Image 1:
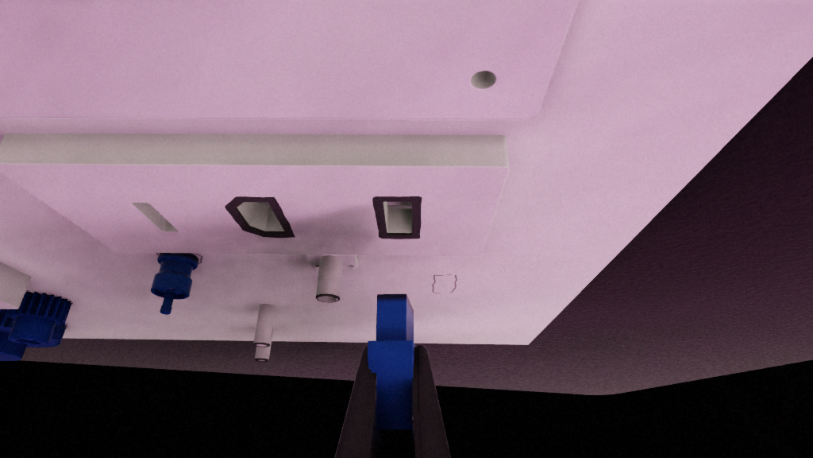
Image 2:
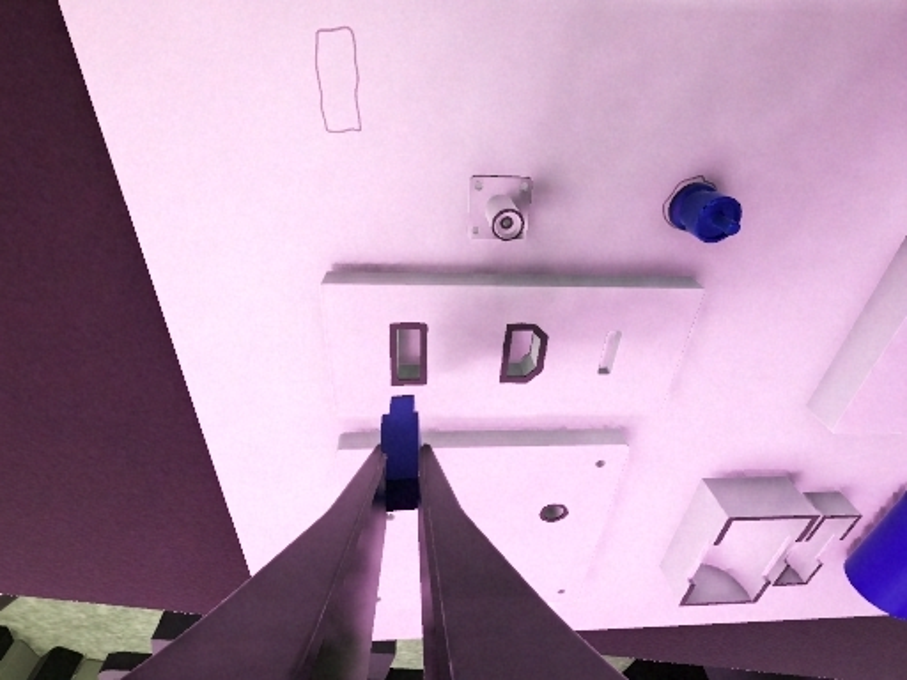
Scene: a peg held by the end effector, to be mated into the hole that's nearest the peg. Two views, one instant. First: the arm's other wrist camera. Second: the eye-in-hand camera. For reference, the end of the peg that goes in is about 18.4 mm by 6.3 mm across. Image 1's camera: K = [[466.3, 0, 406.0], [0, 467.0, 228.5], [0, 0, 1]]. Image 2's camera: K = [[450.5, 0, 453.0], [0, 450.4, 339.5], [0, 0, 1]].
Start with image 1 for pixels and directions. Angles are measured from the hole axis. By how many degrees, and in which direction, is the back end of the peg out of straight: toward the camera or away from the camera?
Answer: 5°, away from the camera
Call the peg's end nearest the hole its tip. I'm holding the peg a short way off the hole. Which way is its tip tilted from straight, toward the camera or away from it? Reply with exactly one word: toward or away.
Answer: toward
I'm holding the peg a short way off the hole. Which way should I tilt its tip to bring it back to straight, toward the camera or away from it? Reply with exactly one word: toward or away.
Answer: away
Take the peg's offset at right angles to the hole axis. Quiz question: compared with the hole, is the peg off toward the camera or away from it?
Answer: Toward it
